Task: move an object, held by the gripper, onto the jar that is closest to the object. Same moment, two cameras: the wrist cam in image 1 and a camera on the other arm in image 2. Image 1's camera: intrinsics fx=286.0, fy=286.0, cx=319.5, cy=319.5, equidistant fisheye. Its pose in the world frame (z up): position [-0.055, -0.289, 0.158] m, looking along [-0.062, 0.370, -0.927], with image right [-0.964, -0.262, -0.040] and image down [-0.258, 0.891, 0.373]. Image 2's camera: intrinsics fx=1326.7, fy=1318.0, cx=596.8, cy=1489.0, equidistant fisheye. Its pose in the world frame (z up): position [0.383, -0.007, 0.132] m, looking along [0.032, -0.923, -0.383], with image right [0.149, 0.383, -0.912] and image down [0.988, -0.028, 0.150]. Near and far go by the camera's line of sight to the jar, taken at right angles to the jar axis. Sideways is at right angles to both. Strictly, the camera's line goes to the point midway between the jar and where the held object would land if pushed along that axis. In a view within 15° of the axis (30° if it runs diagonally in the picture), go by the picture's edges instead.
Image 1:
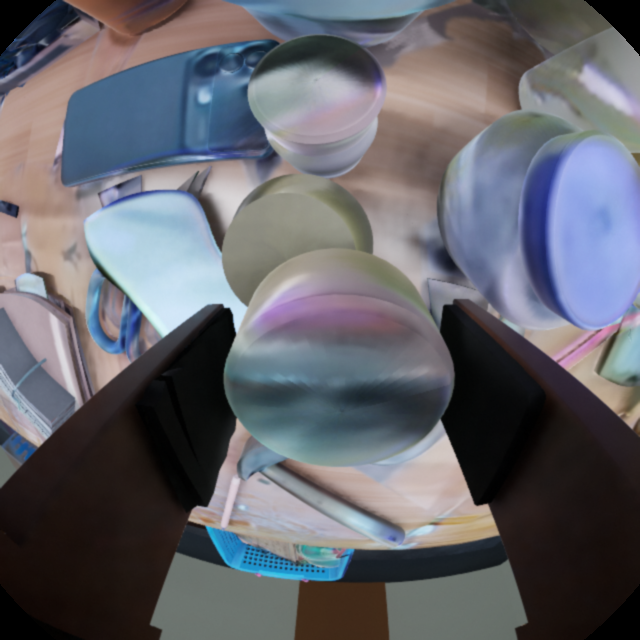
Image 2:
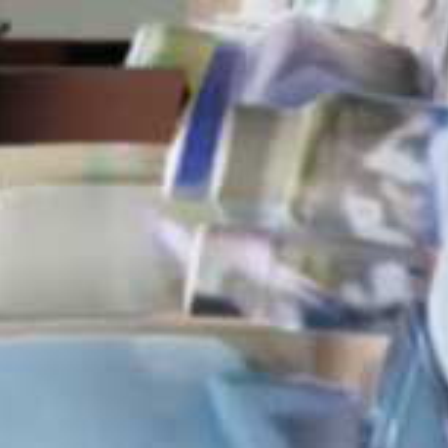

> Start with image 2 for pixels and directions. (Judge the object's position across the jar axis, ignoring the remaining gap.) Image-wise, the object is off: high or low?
High
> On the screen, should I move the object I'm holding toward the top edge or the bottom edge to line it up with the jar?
bottom
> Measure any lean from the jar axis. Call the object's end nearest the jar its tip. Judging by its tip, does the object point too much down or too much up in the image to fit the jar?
down
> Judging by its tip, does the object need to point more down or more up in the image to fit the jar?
up
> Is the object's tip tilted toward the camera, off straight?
No.
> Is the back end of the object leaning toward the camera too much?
Yes
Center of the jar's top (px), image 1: (287, 260)
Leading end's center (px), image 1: (337, 342)
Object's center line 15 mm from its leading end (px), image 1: (338, 384)
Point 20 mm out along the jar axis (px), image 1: (273, 276)
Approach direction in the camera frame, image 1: [0.04, -0.37, 0.93]
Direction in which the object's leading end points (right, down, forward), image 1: [0.03, -0.53, 0.85]
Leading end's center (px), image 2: (189, 93)
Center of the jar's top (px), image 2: (221, 151)
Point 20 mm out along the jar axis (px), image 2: (160, 149)
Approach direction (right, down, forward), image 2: [0.91, -0.15, 0.38]
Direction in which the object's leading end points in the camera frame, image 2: [0.84, -0.09, 0.53]
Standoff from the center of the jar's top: 13.5 mm
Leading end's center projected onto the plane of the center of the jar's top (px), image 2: (230, 96)
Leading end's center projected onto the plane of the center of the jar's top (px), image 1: (337, 321)
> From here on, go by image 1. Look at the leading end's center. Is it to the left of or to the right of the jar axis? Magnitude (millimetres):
17.8 mm right
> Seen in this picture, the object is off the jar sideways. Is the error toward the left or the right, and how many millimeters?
Toward the right, 17.8 mm
